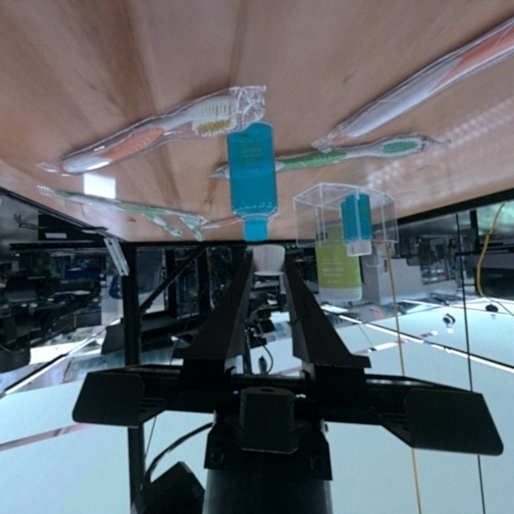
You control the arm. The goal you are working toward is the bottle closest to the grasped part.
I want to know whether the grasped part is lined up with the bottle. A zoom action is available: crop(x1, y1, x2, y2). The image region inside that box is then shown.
crop(220, 210, 320, 310)
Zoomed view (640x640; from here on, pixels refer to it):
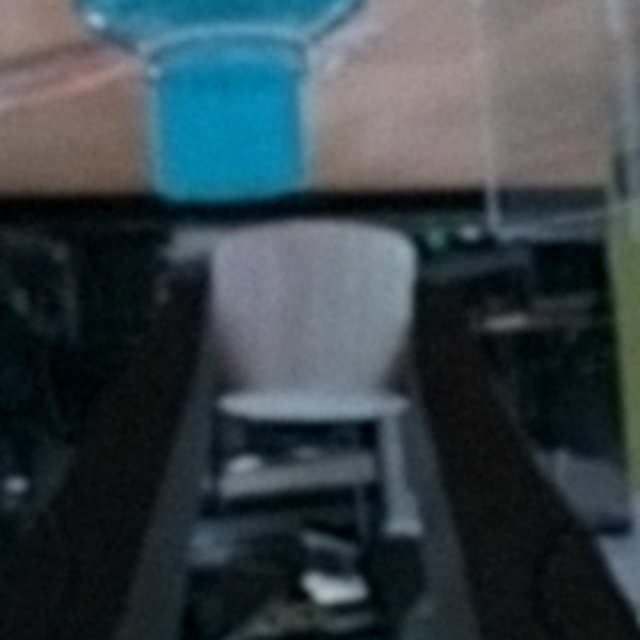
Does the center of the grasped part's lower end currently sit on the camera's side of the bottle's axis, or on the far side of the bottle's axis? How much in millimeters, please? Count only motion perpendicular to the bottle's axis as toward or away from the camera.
Can't tell exactly from this view: probably between 9.0 mm to the camera's side and 2.0 mm to the far side. A closer look or another angle would help.
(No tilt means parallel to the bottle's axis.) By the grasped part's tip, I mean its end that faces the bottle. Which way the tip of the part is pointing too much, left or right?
It points too much to the right.
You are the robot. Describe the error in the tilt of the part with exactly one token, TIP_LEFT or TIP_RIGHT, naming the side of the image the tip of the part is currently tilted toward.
TIP_RIGHT
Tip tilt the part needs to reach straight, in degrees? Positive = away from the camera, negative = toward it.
-9°
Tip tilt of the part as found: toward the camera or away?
As found, the tip is tilted 9° away from the camera.
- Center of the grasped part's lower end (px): (312, 250)
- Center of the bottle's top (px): (233, 187)
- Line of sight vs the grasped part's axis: 75 degrees
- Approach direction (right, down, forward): [-0.06, -1.00, 0.06]
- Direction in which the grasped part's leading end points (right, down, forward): [0.01, -0.98, 0.22]
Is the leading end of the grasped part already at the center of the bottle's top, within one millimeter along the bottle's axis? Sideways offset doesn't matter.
No
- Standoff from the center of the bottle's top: 8.5 mm
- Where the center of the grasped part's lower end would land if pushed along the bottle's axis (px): (307, 178)
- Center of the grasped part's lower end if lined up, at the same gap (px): (238, 257)
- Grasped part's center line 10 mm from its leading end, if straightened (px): (318, 336)
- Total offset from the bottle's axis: 9.3 mm
